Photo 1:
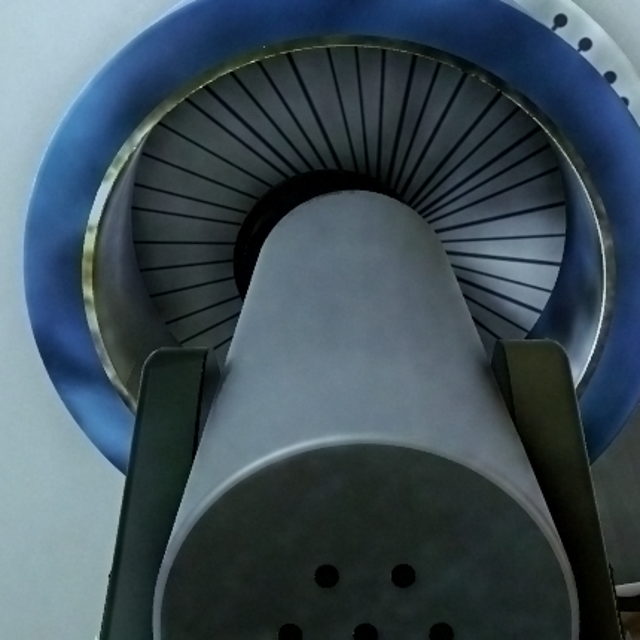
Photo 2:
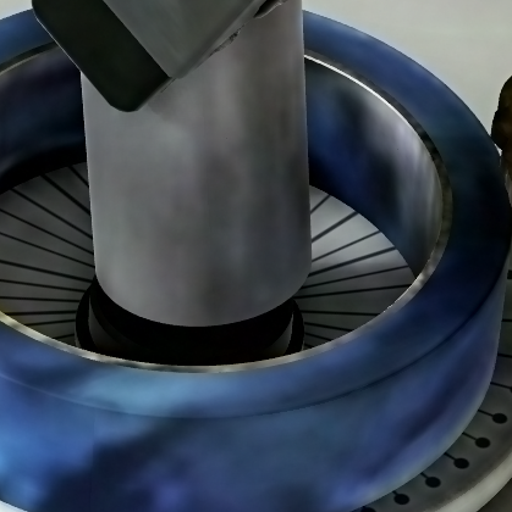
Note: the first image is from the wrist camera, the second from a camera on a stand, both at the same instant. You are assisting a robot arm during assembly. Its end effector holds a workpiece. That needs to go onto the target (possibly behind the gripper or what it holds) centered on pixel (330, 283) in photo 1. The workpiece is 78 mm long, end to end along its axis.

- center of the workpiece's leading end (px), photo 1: (352, 286)
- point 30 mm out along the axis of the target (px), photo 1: (326, 385)
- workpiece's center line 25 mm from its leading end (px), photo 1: (354, 348)
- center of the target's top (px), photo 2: (192, 292)
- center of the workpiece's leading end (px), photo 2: (203, 261)
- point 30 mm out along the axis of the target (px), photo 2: (203, 133)
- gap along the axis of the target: 3.2 mm
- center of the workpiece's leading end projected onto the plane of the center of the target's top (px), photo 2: (202, 277)
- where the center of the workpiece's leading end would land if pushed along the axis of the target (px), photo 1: (352, 277)
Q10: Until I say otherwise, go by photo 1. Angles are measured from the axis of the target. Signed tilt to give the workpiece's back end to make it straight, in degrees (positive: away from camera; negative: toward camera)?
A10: +8°
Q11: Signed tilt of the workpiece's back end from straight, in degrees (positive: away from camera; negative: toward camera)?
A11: -8°
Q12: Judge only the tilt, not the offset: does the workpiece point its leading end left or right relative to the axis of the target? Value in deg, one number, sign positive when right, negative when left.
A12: 0
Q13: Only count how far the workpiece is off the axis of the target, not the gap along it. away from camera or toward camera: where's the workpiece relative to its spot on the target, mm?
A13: toward camera, 1.1 mm
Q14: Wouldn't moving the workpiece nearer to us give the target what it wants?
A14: No
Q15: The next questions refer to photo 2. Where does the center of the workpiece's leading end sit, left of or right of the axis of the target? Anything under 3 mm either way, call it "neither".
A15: neither
